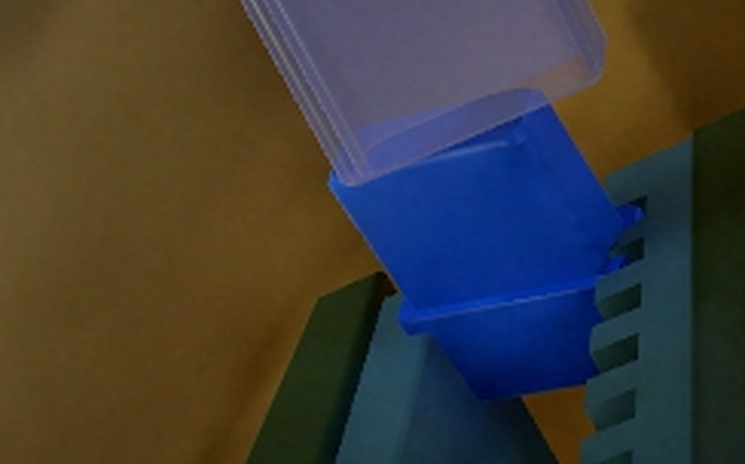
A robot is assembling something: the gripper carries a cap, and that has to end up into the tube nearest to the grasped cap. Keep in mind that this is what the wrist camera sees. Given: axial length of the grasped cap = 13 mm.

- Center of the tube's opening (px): (477, 114)
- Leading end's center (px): (429, 132)
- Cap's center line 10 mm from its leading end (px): (545, 308)
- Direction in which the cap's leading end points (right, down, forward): [-0.46, -0.71, -0.53]

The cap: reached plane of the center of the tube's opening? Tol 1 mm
Yes
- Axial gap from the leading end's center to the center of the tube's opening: 0.0009 m
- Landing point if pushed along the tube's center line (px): (419, 113)
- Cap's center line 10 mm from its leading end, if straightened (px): (541, 342)

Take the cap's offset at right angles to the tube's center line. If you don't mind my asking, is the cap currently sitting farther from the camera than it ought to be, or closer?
farther

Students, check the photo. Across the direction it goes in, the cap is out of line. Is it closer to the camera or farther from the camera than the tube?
Farther

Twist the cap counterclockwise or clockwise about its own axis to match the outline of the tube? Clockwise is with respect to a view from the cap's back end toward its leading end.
Clockwise

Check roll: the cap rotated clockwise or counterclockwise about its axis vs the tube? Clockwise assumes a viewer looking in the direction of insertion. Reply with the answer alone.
Counterclockwise

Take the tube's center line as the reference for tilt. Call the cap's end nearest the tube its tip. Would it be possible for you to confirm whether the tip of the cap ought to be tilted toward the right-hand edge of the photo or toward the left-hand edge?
It ought to be tilted toward the right-hand edge.

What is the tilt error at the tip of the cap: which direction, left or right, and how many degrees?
Left, 4°

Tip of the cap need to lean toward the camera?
No

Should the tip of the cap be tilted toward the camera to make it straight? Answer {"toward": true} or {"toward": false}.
{"toward": false}
